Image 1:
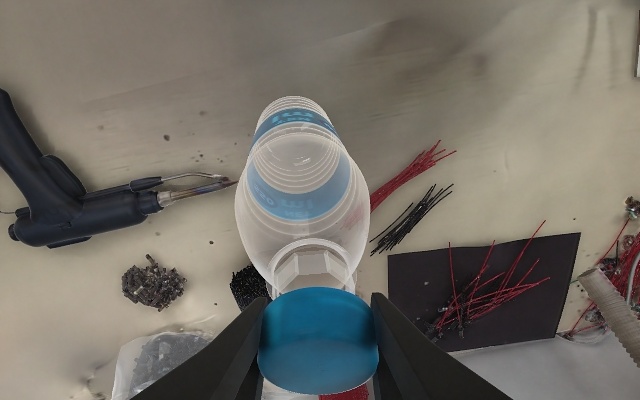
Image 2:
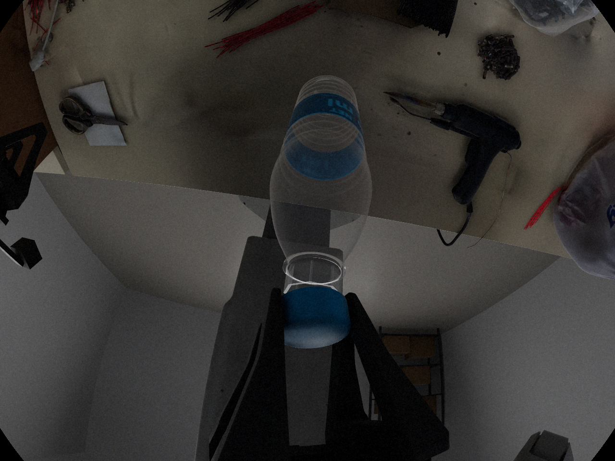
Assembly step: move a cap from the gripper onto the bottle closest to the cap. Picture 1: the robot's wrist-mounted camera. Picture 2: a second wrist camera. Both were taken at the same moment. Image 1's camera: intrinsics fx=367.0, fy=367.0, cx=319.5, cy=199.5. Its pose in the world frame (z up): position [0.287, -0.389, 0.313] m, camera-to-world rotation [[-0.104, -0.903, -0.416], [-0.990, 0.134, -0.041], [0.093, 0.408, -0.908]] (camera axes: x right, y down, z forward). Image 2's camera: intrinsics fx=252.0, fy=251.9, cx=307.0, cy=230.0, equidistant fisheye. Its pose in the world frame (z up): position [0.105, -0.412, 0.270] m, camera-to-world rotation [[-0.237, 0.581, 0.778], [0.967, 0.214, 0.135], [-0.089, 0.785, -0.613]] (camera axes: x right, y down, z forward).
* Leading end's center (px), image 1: (317, 321)
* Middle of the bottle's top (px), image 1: (314, 304)
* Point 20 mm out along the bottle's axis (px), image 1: (320, 355)
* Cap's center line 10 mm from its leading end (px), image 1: (318, 353)
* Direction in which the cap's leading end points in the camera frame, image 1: [-0.01, -0.61, 0.79]
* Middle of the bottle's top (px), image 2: (312, 294)
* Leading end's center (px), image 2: (310, 307)
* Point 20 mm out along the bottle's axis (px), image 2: (308, 335)
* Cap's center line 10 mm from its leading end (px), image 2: (312, 326)
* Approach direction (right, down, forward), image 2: [0.09, -0.78, 0.61]
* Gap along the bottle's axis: 7 mm
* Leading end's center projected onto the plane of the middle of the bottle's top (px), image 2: (311, 293)
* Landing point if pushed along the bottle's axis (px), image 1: (316, 306)

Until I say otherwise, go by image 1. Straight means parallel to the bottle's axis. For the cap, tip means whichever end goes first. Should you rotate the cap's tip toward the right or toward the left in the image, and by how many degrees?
Toward the left, 6°

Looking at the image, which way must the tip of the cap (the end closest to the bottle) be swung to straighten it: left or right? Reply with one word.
left

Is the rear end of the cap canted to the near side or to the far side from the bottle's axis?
Far side

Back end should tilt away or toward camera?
toward

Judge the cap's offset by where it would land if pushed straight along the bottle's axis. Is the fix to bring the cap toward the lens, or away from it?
Toward the lens, 1 mm.

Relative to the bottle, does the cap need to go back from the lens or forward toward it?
Forward toward the lens, 1 mm.

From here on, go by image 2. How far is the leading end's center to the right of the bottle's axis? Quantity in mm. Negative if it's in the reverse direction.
0
